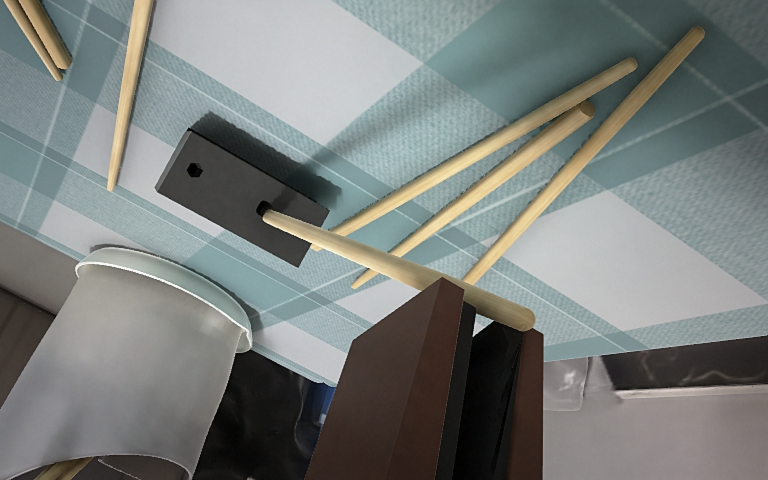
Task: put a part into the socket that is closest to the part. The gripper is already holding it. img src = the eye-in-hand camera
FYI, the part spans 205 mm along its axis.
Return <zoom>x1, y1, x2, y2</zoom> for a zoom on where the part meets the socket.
<zoom>230, 160, 330, 260</zoom>
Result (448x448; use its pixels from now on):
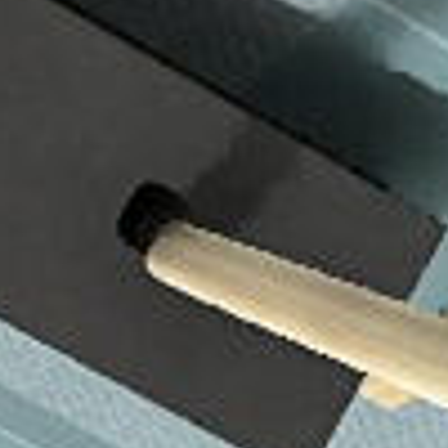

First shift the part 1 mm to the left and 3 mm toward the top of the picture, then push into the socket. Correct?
Yes. It's already straight, so go ahead.
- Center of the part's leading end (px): (179,255)
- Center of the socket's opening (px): (157,221)
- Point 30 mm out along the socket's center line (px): (221,256)

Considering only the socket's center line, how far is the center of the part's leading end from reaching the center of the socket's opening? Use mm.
Can't tell exactly from nearly end-on: probably 0 to 16 mm. A side view would help.
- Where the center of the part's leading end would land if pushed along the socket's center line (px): (174,252)
